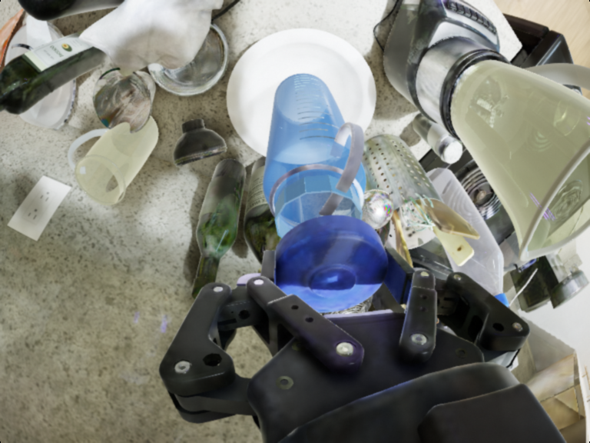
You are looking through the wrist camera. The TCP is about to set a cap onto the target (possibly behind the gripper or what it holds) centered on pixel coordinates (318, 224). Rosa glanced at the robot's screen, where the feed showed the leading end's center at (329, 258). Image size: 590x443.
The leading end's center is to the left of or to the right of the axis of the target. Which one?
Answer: right

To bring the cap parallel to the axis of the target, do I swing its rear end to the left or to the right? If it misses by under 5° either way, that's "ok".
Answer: ok

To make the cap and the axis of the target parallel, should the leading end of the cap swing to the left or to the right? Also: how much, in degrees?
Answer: right, 3°

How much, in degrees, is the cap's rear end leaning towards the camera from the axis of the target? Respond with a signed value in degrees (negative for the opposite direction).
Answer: 14

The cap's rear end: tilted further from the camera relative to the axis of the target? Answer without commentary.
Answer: no
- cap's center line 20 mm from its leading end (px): (334, 280)
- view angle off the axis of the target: 49°
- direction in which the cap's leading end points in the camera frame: [-0.04, -0.54, 0.84]
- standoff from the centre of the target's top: 32.5 mm
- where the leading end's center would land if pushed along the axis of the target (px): (324, 222)
